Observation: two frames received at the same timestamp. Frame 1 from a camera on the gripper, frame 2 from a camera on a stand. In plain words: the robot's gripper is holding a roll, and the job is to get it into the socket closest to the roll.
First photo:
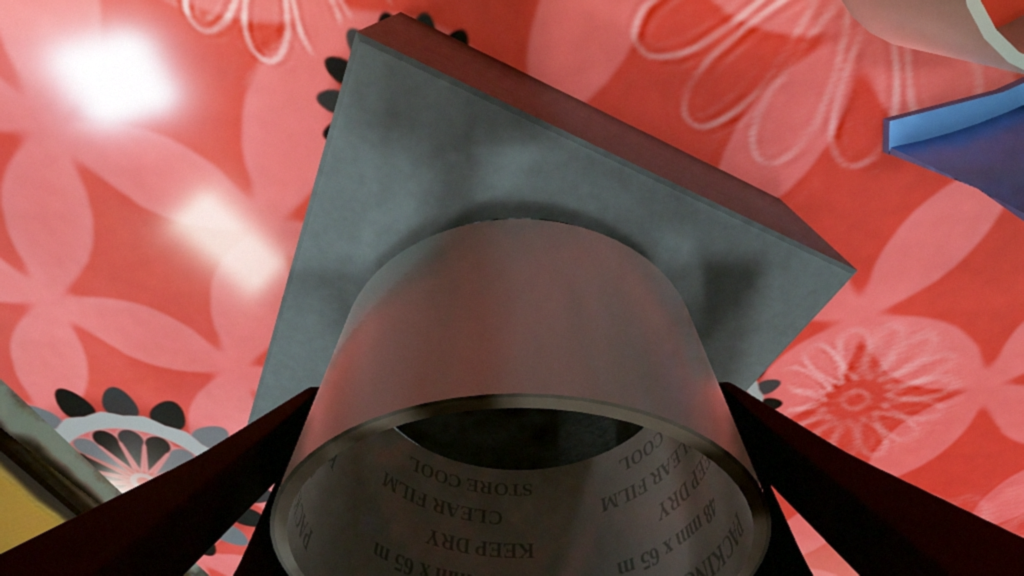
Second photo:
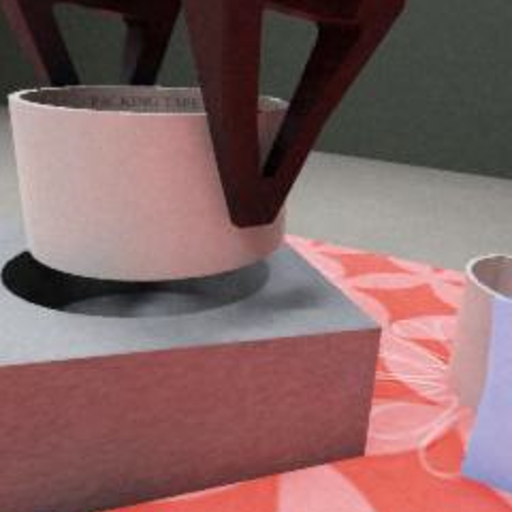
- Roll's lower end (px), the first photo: [518, 371]
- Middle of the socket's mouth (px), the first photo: [518, 365]
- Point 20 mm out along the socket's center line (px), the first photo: [518, 421]
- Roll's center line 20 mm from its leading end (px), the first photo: [518, 440]
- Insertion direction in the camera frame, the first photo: [0.01, -0.52, 0.85]
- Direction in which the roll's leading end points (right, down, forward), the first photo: [0.01, -0.59, 0.81]
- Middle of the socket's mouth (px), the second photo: [146, 265]
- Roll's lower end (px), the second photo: [165, 231]
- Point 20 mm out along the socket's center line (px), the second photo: [147, 208]
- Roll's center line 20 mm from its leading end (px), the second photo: [162, 175]
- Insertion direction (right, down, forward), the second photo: [-0.11, 0.96, 0.26]
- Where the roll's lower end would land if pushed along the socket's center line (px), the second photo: [164, 261]
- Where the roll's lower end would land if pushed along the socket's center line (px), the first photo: [518, 343]
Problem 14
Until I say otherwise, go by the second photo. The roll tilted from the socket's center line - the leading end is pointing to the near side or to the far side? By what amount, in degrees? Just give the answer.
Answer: 3 degrees to the far side
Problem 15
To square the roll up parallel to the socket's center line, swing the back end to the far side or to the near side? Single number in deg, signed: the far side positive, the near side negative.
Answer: 3
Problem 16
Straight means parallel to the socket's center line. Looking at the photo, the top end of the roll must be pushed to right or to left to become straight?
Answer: right
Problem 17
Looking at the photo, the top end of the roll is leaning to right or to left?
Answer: left
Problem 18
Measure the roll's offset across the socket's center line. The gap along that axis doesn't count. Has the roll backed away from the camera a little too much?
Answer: Yes
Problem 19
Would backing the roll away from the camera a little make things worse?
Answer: Yes
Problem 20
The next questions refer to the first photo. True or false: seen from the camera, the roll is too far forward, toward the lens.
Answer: True
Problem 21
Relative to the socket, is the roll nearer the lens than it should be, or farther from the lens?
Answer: Nearer
